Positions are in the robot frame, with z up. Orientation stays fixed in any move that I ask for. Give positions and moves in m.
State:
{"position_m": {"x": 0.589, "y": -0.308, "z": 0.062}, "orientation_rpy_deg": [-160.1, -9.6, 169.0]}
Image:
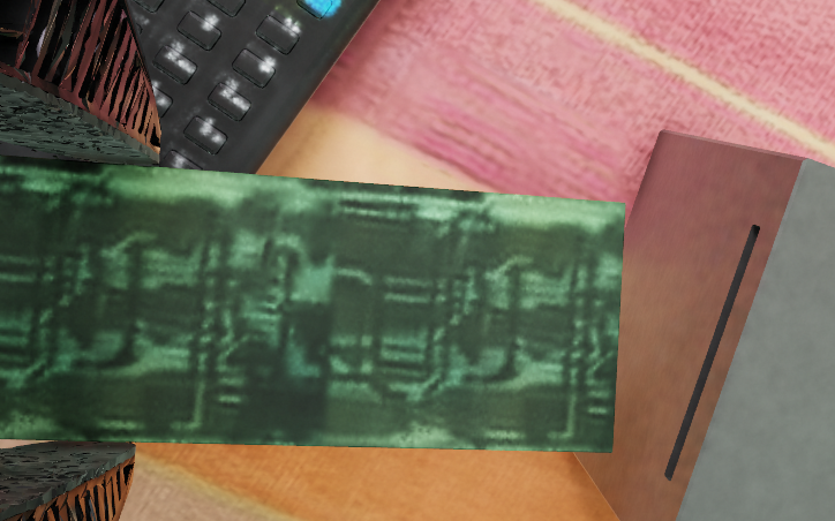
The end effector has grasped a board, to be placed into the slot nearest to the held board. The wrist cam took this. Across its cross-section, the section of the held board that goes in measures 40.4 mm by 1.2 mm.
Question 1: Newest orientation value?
[-160.1, -9.6, 169.0]

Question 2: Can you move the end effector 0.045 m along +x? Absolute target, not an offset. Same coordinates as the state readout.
{"x": 0.634, "y": -0.308, "z": 0.062}
